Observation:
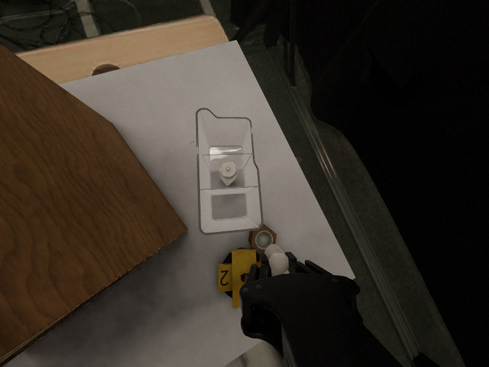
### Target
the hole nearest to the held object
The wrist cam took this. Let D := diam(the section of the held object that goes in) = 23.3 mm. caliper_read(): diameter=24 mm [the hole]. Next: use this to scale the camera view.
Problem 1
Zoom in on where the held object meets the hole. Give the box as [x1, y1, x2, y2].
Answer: [240, 200, 340, 300]
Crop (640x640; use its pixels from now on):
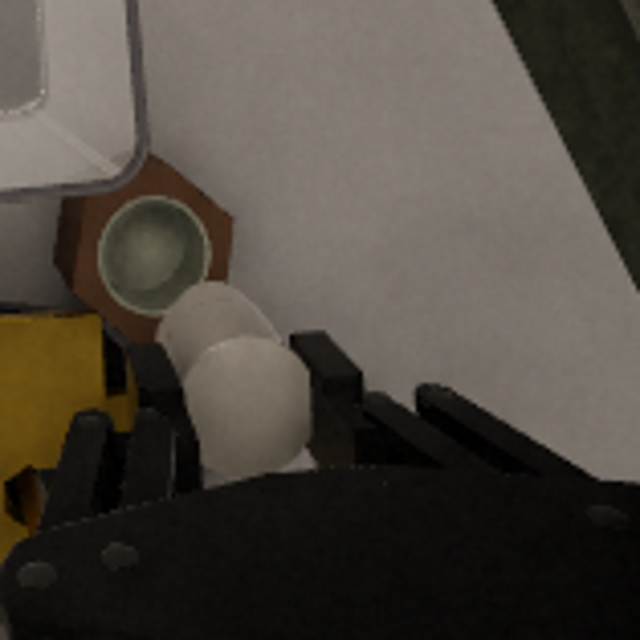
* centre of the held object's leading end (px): (212, 337)
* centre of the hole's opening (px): (154, 255)
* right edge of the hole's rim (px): (205, 253)
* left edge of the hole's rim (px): (102, 256)
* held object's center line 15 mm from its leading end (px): (231, 375)
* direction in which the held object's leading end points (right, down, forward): [-0.05, 0.00, 1.00]
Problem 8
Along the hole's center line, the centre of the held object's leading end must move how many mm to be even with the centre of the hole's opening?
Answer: Unclear from this far: probably 14 to 37 mm. A closer look would settle it.
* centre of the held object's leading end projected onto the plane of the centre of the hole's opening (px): (187, 312)
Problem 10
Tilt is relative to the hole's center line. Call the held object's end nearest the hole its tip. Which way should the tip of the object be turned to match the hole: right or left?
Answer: Left
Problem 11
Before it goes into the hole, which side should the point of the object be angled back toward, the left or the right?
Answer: It should be angled back toward the left.
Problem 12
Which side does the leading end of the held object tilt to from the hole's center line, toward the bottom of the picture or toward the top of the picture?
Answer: up
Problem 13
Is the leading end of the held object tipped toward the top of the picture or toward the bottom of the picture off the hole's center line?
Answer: up
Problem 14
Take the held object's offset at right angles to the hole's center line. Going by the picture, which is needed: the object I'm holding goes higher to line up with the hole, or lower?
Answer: higher
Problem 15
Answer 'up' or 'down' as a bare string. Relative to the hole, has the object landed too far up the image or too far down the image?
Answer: down
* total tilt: 9°
